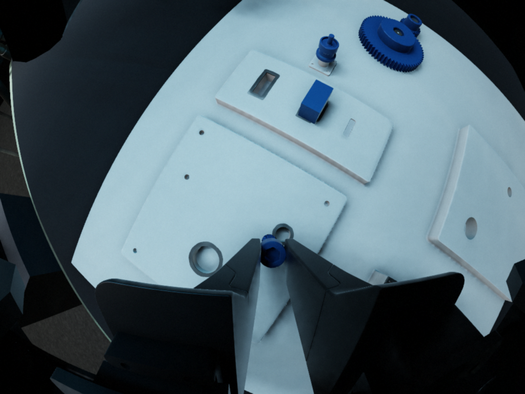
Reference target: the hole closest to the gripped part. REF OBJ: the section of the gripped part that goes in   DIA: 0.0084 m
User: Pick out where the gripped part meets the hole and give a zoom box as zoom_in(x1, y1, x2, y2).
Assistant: zoom_in(210, 180, 310, 280)
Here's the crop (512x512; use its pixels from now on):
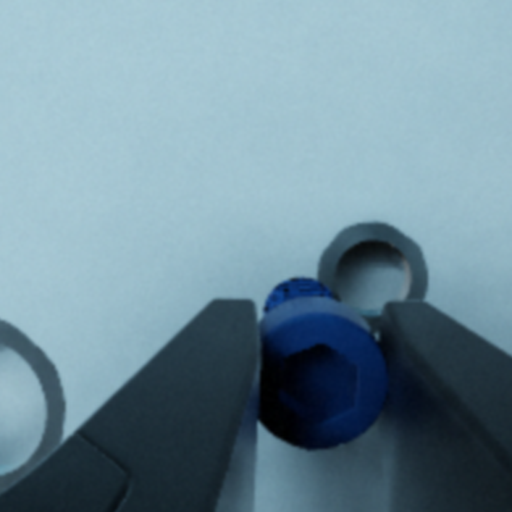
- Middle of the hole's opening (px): [372, 278]
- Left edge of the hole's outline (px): [334, 278]
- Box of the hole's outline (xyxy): [334, 240, 411, 316]
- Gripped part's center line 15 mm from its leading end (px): [309, 343]
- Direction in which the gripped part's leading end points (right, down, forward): [-0.03, -0.02, 1.00]

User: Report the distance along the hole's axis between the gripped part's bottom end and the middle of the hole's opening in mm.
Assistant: Can't tell exactly from nearly end-on: about 1 to 15 mm. A side view would settle it.
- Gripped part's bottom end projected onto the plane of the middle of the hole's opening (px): [300, 309]
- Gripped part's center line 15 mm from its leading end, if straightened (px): [298, 325]

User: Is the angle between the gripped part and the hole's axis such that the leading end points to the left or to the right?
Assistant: Left

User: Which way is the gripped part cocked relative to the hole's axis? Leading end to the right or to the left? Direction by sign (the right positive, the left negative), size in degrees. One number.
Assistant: -4

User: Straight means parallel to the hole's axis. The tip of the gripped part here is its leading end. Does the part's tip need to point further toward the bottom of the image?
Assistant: Yes

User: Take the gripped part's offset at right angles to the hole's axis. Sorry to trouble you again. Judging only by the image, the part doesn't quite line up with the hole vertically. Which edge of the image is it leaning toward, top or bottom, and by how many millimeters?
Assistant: Bottom, 3.6 mm

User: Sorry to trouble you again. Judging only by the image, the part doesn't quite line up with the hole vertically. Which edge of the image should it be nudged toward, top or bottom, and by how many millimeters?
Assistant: Top, 3.6 mm
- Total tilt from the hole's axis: 8 degrees
